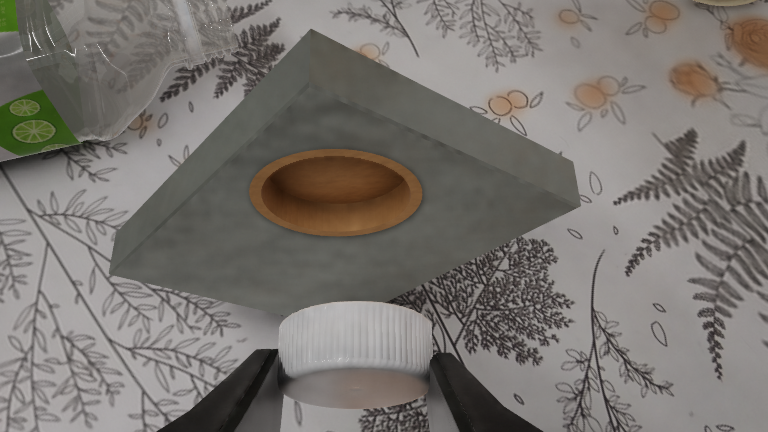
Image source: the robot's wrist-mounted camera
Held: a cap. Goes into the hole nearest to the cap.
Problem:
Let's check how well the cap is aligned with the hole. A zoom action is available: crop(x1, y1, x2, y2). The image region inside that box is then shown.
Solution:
crop(140, 62, 510, 432)
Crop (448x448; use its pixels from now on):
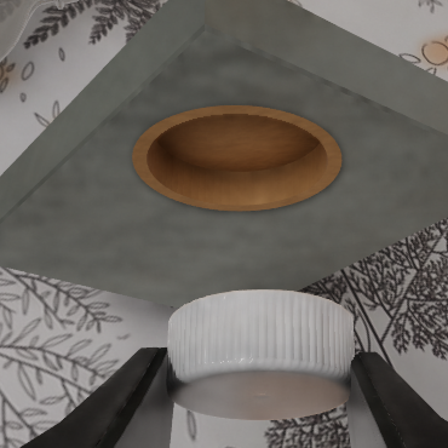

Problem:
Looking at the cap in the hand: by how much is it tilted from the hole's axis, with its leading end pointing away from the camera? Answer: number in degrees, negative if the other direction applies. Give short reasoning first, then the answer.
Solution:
If it were straight, the cap would be seen about 71° from end-on
It's seen about 69° from end-on
Its back end leans 71 - 69 = 2° nearer to the camera, so its leading end points further from the camera
=> 2

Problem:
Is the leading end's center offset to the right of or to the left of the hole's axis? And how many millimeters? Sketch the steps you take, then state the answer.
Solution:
Leading end at [261, 325], hole at [237, 163]
Gap along the axis ≈ 28.4 mm
Pushed straight in, it lands at [260, 185]
Its miss has a component of 23.2 px to the right
Scale that way ≈ 5.27 px/mm
Offset = 23.2 / 5.27 = 4.4 mm
=> right, 4.4 mm

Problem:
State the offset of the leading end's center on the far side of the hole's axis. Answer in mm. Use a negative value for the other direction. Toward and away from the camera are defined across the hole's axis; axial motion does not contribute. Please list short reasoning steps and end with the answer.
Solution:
Leading end at [261, 325], hole at [237, 163]
Gap along the axis ≈ 28.4 mm
Pushed straight in, it lands at [260, 185]
Its miss has a component of 21.4 px further from the camera
Scale that way ≈ 2.59 px/mm
Offset = 21.4 / 2.59 = 8.3 mm
=> 8.3
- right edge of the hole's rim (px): [327, 164]
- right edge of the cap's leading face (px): [352, 324]
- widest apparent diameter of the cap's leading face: 184 px
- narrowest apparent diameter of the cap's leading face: 66 px
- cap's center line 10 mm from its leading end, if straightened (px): [261, 380]
